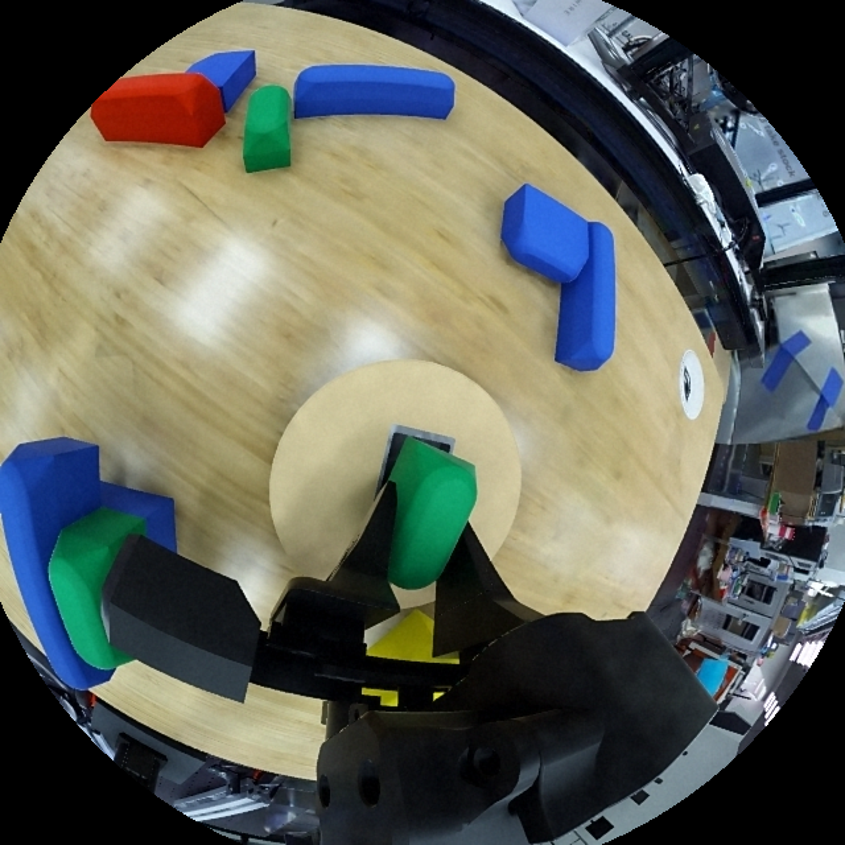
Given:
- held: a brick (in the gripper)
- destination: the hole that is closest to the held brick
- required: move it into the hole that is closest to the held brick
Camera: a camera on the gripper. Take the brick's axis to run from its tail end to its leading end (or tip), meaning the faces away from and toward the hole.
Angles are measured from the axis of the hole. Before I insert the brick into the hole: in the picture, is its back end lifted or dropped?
Dropped
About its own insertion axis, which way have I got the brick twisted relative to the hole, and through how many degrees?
Clockwise, through 10 degrees.
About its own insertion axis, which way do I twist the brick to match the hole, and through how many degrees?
Counterclockwise, through 10 degrees.
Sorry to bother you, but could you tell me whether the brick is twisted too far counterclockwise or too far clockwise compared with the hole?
Clockwise
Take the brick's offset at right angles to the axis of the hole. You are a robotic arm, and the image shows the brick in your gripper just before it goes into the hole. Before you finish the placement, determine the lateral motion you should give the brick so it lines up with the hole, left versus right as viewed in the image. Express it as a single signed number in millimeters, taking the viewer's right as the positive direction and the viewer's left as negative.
+2.2 mm
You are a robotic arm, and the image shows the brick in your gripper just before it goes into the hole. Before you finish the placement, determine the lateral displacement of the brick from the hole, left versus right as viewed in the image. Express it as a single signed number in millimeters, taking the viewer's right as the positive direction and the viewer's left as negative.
-2.2 mm
